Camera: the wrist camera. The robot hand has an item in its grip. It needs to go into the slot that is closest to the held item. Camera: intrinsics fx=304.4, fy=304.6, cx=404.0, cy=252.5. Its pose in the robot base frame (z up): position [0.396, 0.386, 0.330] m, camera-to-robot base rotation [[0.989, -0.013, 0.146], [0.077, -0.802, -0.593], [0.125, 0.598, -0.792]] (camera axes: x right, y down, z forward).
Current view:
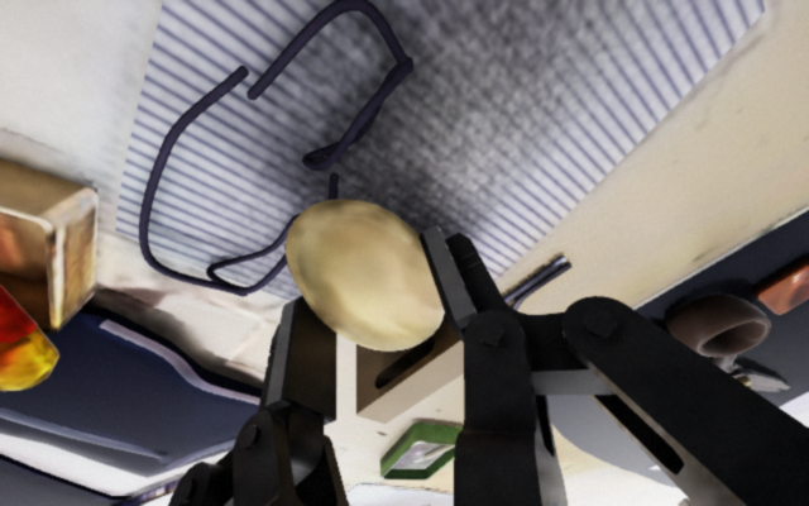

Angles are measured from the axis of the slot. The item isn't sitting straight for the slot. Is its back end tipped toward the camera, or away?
Toward
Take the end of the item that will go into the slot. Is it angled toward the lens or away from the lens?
Away from the lens
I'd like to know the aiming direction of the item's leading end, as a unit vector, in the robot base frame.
[0.44, -0.90, -0.05]
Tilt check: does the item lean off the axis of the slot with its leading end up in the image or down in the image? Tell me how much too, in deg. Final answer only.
down, 16 deg
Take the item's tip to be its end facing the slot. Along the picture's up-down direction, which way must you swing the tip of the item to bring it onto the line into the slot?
Upward
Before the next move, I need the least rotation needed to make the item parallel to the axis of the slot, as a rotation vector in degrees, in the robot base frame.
[-2, -2, 25]
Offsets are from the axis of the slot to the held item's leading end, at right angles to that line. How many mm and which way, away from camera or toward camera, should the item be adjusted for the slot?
4.2 mm away from the camera.
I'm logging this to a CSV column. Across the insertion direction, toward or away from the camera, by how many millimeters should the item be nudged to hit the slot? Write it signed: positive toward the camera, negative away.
-4.2
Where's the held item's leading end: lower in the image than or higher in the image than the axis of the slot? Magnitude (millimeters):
higher, 9.5 mm
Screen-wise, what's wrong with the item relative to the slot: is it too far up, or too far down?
It's too far up on the screen.
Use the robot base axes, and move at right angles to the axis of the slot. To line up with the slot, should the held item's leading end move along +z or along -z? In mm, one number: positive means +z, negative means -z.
3.6
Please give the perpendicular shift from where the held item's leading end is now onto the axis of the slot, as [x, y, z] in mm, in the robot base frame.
[-6.0, -7.6, 3.6]
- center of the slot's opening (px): (403, 364)
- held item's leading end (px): (413, 343)
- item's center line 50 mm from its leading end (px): (360, 268)
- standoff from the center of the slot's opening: 2.4 mm
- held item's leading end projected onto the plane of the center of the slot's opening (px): (417, 345)
